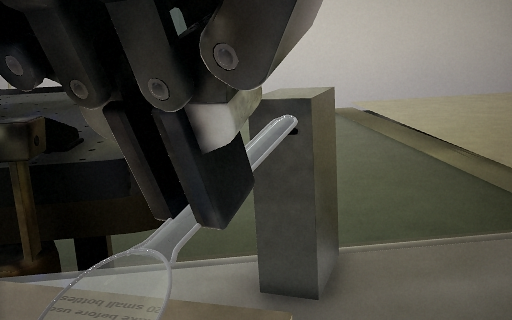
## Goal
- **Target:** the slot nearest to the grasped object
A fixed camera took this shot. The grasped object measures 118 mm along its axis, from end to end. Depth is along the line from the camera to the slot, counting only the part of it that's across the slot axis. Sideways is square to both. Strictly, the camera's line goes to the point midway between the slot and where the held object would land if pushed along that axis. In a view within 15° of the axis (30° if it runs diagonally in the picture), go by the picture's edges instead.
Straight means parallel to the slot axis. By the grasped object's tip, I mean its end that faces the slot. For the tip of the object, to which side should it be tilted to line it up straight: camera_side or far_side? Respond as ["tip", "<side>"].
["tip", "far_side"]
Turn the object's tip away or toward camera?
away
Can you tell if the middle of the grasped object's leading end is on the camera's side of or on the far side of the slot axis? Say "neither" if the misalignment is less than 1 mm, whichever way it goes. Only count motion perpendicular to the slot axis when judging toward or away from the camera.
camera's side
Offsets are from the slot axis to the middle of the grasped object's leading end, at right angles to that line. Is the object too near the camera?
Yes
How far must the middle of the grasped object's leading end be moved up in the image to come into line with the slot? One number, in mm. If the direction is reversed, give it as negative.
-3.6
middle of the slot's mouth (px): (283, 130)
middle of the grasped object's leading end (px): (288, 116)
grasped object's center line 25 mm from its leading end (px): (257, 149)
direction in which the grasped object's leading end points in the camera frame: [0.47, -0.49, 0.73]
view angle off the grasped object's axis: 36°
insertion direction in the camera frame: [0.34, -0.23, 0.91]
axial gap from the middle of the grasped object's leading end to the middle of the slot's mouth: 1.4 mm
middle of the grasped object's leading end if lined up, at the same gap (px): (282, 131)
